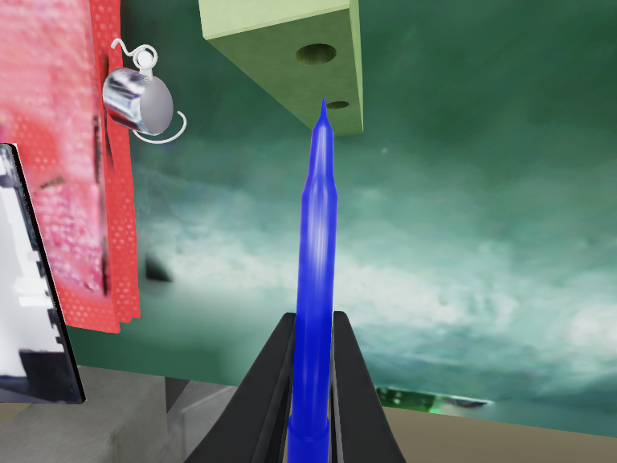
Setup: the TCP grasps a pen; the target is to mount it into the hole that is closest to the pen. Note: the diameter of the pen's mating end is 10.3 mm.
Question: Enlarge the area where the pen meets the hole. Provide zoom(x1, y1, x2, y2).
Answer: zoom(160, 0, 460, 300)
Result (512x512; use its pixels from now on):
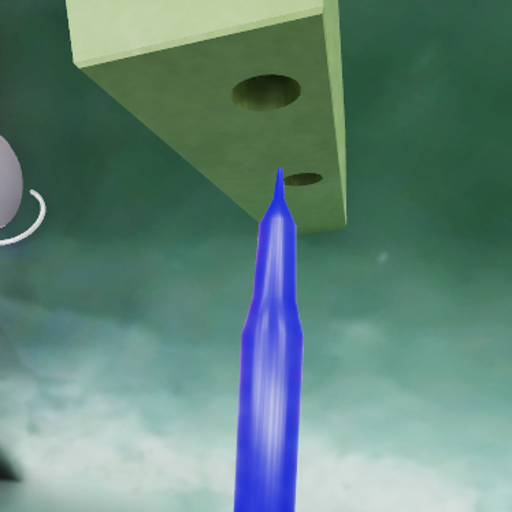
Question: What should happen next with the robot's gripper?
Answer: Tilt the pen's tail end 5 degrees to the right and 9 degrees away from the viewer, pivoting on its leading end. Shift the pen 2 mm to the left and 5 mm away from the viewer. Then slide it straight in.
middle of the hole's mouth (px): (265, 94)
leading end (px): (280, 168)
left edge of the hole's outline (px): (230, 97)
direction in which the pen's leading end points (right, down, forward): [0.05, -1.00, -0.04]
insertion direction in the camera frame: [-0.06, -0.98, -0.20]
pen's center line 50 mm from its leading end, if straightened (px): (292, 461)
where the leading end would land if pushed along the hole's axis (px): (276, 77)
